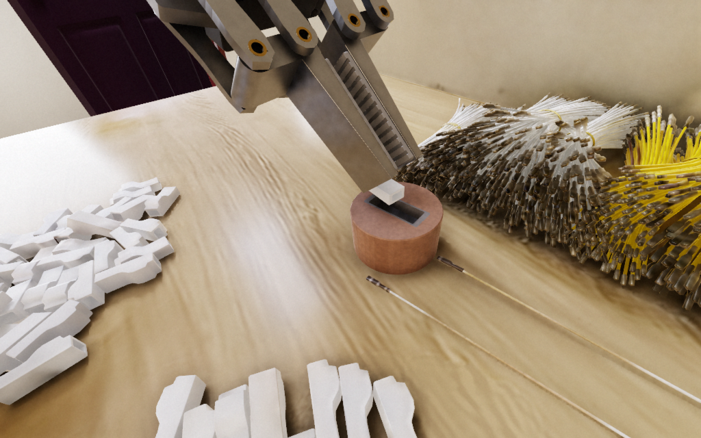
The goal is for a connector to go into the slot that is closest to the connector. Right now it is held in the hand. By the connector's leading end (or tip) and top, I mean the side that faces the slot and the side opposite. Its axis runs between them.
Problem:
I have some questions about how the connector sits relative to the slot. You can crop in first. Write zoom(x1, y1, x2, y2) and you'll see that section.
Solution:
zoom(360, 130, 510, 280)
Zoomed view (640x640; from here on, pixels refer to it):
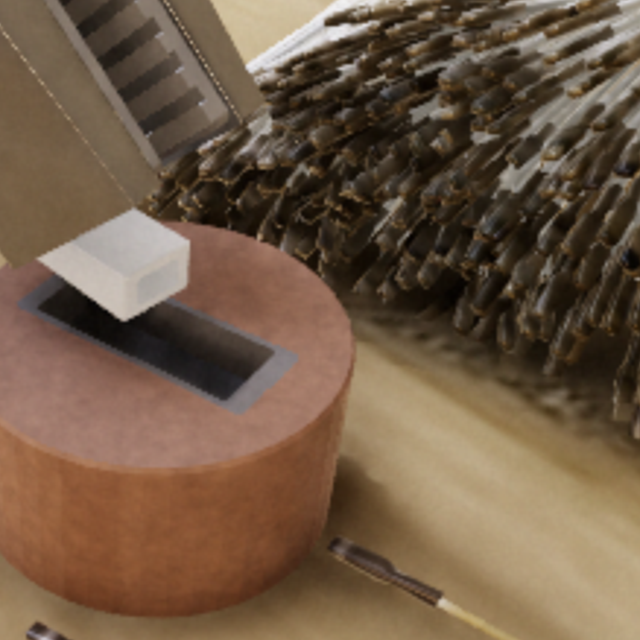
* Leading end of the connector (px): (81, 253)
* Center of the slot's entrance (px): (151, 329)
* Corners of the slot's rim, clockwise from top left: (34, 308), (88, 267), (277, 351), (225, 401)
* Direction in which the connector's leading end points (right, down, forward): [0.10, 0.73, 0.68]
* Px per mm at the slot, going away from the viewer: 5.3
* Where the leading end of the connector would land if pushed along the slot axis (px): (82, 296)
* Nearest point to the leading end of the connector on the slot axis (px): (153, 285)
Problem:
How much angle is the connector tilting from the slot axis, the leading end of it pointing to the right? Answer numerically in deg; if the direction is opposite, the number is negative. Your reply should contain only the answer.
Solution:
0.8
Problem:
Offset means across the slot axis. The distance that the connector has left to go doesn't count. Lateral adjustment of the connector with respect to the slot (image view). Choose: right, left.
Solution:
Right
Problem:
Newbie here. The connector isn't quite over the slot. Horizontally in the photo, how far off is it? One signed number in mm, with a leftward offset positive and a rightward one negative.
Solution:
+8 mm
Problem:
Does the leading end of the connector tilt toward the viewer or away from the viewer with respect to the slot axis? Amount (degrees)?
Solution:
Away, 1.3 deg
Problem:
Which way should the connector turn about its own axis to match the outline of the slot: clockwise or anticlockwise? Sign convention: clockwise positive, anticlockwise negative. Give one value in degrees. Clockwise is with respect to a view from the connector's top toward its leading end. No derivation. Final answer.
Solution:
-11.9
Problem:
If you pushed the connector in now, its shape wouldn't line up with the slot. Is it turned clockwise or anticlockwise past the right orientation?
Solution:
It's turned clockwise past it.
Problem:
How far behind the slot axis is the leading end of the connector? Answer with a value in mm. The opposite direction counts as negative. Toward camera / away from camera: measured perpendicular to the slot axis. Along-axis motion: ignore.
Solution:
6
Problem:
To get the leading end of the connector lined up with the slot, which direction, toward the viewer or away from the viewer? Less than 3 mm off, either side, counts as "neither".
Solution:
Toward
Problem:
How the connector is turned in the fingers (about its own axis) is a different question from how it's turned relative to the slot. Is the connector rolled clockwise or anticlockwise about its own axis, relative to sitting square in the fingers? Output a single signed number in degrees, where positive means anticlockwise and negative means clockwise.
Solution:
-11.8
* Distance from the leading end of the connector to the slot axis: 11 mm
